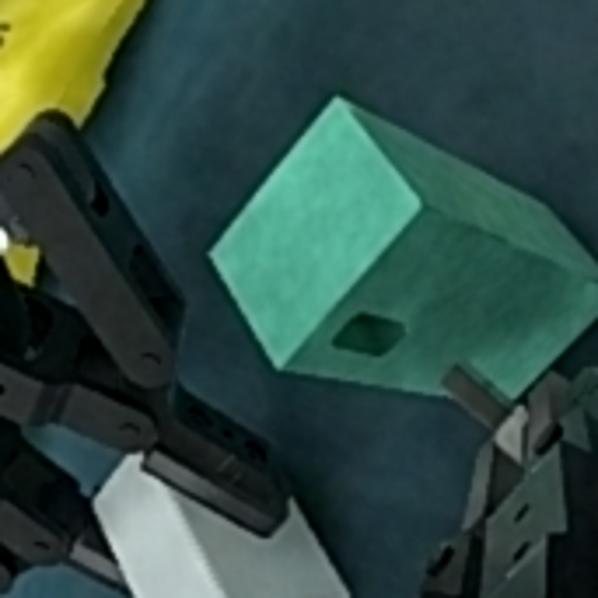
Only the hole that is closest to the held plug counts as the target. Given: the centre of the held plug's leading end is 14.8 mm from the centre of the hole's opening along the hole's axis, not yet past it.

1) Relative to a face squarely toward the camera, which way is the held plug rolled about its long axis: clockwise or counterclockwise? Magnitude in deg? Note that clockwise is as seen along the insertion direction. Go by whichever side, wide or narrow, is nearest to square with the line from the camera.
8° counterclockwise

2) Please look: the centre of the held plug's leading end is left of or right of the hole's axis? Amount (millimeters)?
7.6 mm right

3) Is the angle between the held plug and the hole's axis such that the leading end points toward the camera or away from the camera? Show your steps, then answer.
If it were straight, the held plug would be seen about 64° from end-on
It's seen about 86° from end-on
Its back end leans 86 - 64 = 22° away from the camera, so its leading end points toward the camera
Answer: Toward

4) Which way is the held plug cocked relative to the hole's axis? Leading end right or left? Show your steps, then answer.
Leading end at [451, 371]
10 mm back along its center line: [497, 411]
If it were straight, that would be at [484, 416]
The difference has a component of 14.7 px right
At about 6.16 px/mm, that's 14.7 / 6.16 = 2.4 mm
Its back end leans asin(2.4 / 10) = 14° that way, so its leading end points left
Answer: Left

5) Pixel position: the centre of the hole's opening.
[371, 335]

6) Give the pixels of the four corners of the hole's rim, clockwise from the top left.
[357, 310], [414, 325], [384, 358], [325, 346]

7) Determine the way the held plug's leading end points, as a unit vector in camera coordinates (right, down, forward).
[-0.76, -0.65, 0.06]

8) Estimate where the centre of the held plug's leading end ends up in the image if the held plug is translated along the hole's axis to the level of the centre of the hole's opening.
[406, 308]

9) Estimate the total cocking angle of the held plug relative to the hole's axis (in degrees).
26
